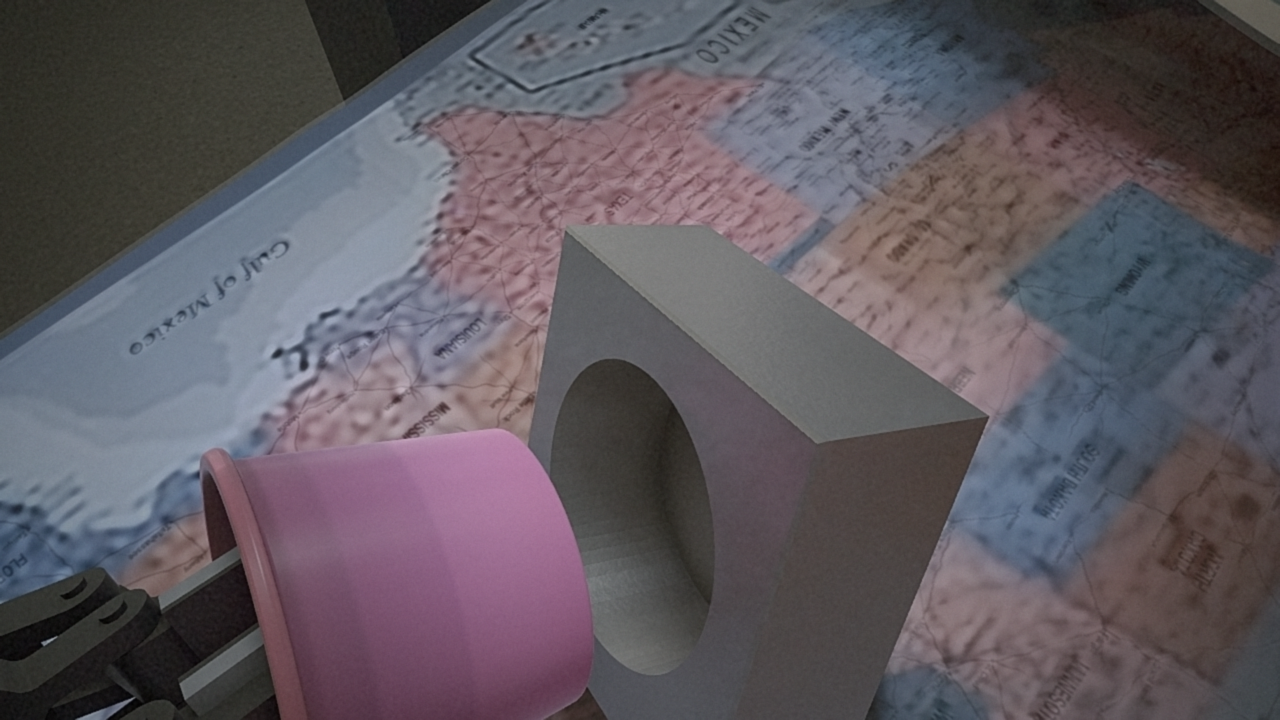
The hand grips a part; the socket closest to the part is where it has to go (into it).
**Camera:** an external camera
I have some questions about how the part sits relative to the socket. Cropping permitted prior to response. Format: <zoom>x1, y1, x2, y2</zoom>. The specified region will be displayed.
<zoom>20, 50, 690, 720</zoom>
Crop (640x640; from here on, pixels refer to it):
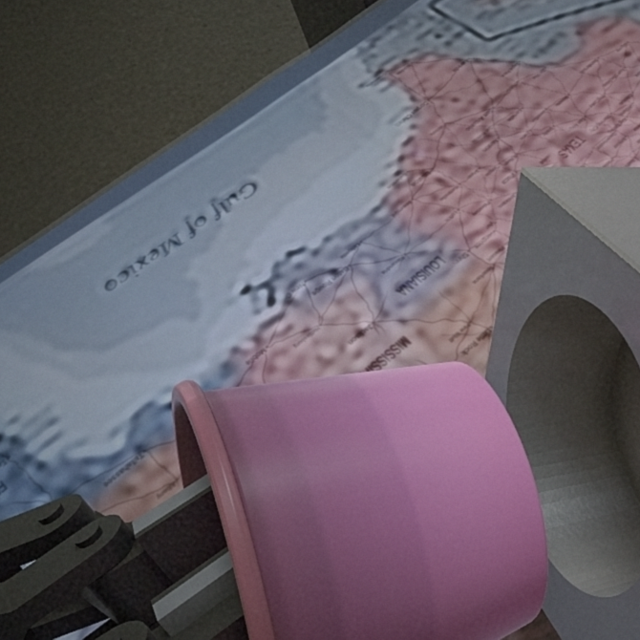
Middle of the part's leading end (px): (484, 491)
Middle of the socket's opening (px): (574, 444)
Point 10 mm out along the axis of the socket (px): (534, 451)
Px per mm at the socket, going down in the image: 4.6
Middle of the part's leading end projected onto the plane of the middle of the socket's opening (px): (574, 473)
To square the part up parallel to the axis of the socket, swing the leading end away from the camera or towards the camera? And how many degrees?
Away, 4 deg
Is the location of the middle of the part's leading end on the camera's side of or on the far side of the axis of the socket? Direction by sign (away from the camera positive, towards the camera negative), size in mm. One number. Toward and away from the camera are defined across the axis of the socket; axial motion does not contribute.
+2.5
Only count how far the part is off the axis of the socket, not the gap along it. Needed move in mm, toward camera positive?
2.5 mm
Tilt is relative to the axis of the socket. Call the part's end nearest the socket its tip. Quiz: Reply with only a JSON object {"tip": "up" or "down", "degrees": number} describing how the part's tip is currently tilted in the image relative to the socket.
{"tip": "up", "degrees": 6}
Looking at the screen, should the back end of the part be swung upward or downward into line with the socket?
upward
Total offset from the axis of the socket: 6.7 mm
